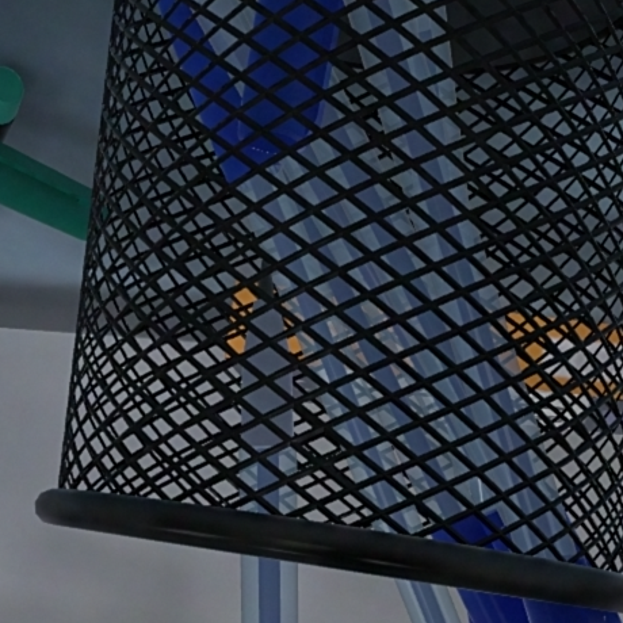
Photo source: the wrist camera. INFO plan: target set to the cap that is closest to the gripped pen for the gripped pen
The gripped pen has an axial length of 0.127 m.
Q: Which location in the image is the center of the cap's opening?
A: (271, 142)
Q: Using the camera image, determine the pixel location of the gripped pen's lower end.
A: (265, 254)
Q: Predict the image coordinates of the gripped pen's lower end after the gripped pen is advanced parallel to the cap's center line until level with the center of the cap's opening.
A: (284, 129)
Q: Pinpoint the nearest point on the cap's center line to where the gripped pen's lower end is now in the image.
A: (253, 263)
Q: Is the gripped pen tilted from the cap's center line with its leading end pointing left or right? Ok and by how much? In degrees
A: Left, 10°
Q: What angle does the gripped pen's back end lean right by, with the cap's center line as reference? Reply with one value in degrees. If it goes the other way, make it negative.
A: 10
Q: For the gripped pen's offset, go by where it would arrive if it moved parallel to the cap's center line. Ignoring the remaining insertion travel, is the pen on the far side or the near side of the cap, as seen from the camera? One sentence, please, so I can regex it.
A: It is on the near side.
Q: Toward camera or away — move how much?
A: 5 mm away from the camera.
